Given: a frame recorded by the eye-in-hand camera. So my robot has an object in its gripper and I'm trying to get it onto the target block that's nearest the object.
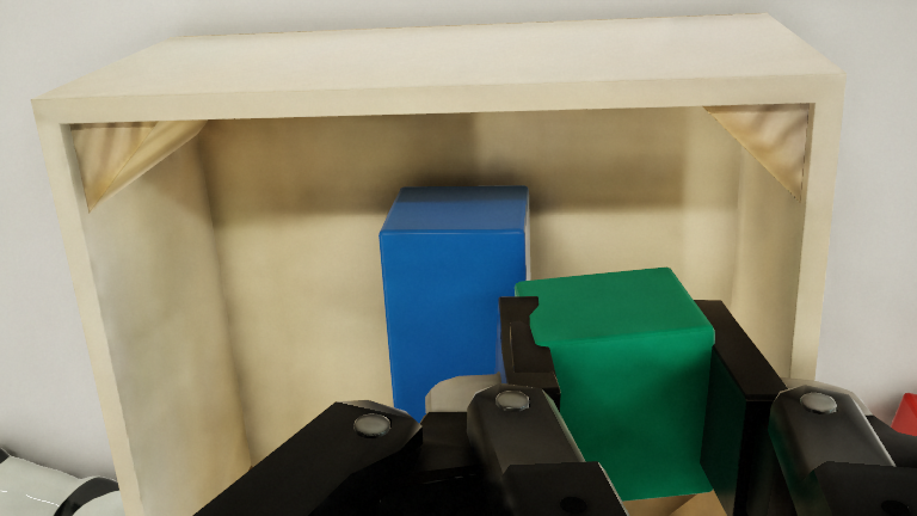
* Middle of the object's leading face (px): (596, 348)
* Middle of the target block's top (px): (457, 365)
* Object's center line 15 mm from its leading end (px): (611, 384)
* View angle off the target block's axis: 30°
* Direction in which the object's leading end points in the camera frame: [-0.04, -0.33, 0.94]
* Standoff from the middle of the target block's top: 13 mm
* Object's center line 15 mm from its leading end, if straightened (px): (597, 389)
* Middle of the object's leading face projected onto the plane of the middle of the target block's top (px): (595, 317)
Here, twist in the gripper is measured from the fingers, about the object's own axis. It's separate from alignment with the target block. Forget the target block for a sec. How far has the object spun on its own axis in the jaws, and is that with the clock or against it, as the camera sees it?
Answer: 6 degrees against the clock
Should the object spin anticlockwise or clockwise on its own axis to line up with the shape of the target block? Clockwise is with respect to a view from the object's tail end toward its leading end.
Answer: Clockwise
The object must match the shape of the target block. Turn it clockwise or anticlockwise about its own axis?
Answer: Clockwise
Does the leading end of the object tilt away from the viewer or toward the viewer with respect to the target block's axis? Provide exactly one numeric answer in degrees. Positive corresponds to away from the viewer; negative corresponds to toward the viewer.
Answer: 4
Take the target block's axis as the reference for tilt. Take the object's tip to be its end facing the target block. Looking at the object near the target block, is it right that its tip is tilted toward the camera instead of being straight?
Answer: No
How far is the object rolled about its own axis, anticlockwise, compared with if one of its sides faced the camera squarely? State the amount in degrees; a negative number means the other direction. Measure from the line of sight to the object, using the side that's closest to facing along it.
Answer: -18
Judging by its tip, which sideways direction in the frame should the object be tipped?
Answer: Right
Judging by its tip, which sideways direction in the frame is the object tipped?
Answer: Left
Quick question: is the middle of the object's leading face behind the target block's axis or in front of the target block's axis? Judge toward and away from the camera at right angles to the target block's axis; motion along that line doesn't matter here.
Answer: In front
